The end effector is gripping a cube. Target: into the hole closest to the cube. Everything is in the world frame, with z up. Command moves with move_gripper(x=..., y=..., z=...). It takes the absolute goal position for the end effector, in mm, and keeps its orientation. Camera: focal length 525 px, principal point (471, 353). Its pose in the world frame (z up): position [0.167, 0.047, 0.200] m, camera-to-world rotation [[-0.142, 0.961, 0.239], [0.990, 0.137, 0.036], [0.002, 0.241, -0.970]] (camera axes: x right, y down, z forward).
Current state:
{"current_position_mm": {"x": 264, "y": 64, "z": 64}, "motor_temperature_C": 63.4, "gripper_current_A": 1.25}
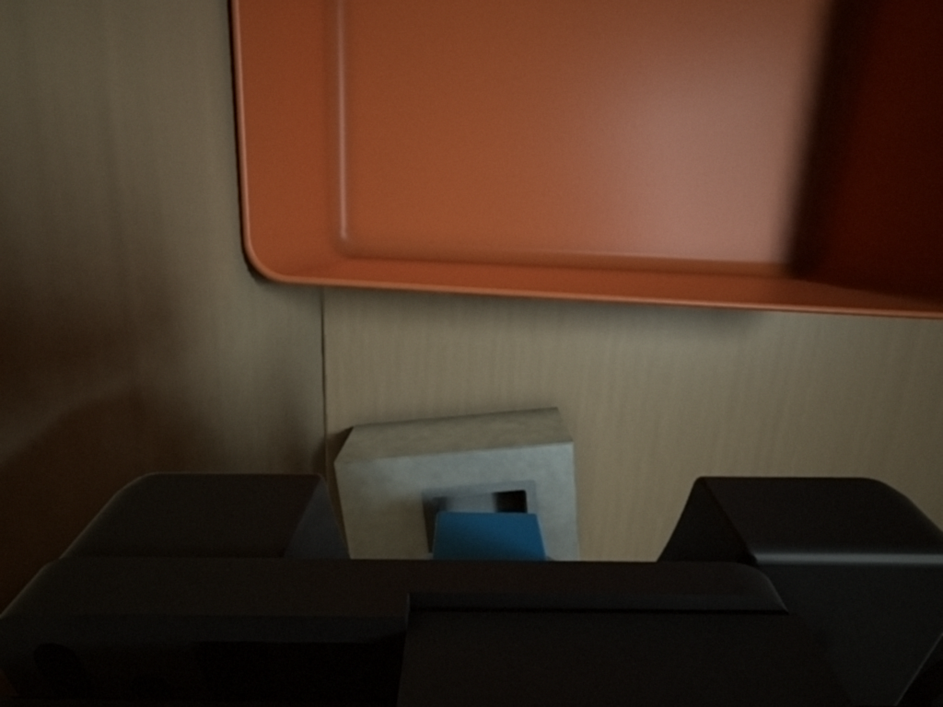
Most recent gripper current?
1.25 A
